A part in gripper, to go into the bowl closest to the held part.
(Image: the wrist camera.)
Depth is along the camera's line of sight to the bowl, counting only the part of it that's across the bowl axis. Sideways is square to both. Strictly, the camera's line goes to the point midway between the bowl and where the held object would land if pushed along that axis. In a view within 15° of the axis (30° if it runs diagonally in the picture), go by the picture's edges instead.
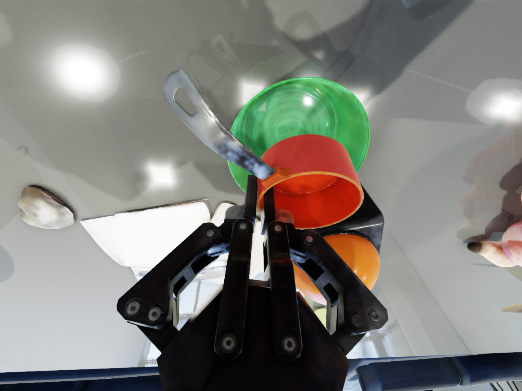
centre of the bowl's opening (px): (297, 155)
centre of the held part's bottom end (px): (300, 166)
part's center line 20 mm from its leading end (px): (303, 186)
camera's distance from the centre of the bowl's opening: 19.5 cm
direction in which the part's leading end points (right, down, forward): [-0.02, -0.83, 0.55]
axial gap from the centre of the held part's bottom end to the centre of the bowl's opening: 15.4 mm
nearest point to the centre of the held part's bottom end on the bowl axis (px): (301, 165)
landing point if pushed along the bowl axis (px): (296, 156)

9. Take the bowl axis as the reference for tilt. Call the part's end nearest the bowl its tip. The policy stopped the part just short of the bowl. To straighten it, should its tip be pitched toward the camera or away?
Its tip should be pitched away from the camera.

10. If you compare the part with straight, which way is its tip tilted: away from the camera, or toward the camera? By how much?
Toward the camera, 15 degrees

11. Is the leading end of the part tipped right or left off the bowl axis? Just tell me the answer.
right

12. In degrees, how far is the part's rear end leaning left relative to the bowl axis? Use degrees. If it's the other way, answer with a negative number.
8
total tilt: 17 degrees
